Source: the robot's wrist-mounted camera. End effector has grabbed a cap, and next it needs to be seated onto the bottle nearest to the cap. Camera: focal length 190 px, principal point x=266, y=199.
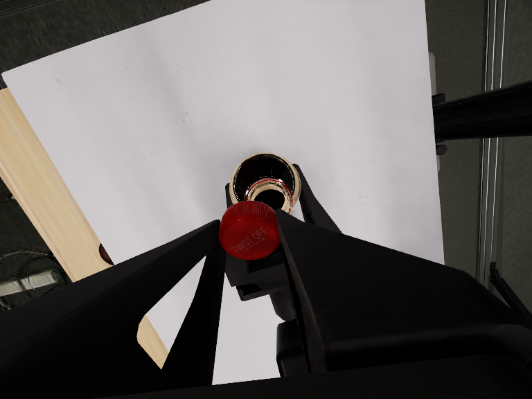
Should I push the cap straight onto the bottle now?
No. Swing the cap's tail end 19° closer to the camera, pivoting on its leading end. Shift the cap 12 mm right and 4 mm closer to the camera. Then push it straight on.
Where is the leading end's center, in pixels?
x=250, y=223
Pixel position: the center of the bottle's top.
x=270, y=207
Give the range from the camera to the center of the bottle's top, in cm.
11.0 cm
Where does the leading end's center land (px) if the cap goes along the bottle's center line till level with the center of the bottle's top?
x=250, y=216
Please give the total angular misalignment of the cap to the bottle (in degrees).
19
